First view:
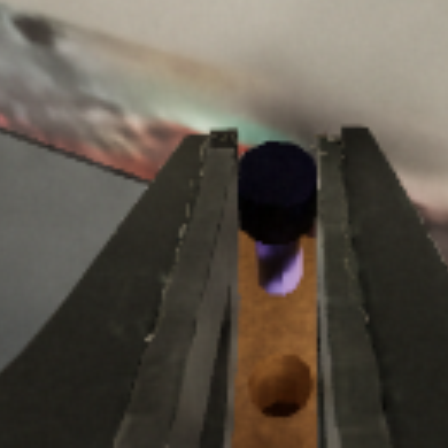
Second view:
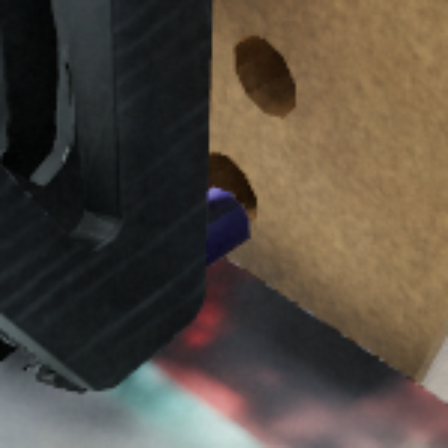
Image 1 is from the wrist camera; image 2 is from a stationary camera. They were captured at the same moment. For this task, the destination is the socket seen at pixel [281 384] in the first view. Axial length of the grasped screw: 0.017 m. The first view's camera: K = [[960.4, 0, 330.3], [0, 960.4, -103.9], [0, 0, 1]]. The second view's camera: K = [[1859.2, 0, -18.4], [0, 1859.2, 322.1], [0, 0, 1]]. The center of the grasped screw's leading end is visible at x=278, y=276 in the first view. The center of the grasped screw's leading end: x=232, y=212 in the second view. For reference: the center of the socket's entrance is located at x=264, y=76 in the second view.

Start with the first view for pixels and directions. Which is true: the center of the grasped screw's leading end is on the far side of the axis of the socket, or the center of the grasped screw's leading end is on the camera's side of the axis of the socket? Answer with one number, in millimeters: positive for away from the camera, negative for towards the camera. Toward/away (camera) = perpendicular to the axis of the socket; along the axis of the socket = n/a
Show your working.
The first view: leading end at x=278, y=276, socket at x=281, y=384
The second view: leading end at x=232, y=212, socket at x=264, y=76
Let g be the gap along the axis, d the offset away from the first view's camera, and s the offset to the right in the first view
s ≈ 0.2 mm
In the first view it looks 10.4 mm out along the axis: 0.47 g + 0.88 d = 10.4
In the second view it looks 7.1 mm out along the axis: 0.84 g + 0.16 d + 0.52 s = 7.1
Solving: g = 6.8 mm, d = 8.2 mm
Answer: 8.2
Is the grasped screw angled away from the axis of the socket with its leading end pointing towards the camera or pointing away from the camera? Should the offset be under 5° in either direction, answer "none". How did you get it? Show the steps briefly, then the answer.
Leading end at x=278, y=276
10 mm back along its center line: x=277, y=217
If it were straight, that would be at x=276, y=219
The difference has a component of 2.1 px away from the camera
At about 8.29 px/mm, that's 2.1 / 8.29 = 0.3 mm
Its tail end leans asin(0.3 / 10) = 2° that way, so its leading end points towards the camera
Answer: none
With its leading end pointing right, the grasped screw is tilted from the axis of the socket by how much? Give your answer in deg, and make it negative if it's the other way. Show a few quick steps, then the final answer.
Leading end at x=278, y=276
10 mm back along its center line: x=277, y=217
If it were straight, that would be at x=276, y=219
The difference has a component of 0.5 px right
At about 9.79 px/mm, that's 0.5 / 9.79 = 0.1 mm
Its tail end leans asin(0.1 / 10) = 1° that way, so its leading end points left
Answer: -1
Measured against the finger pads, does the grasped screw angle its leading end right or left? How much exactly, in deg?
0°
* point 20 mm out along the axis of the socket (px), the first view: x=276, y=272
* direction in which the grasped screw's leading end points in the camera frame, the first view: [-0.01, 0.83, 0.56]
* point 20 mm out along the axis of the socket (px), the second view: x=58, y=196
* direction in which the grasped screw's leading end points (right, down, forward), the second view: [0.79, -0.50, 0.35]
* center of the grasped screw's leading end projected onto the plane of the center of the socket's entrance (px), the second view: x=298, y=172
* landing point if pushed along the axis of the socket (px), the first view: x=280, y=312
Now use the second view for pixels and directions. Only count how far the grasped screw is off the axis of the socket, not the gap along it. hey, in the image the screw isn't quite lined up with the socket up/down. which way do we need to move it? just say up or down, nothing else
up
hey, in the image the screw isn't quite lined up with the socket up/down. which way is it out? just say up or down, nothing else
down
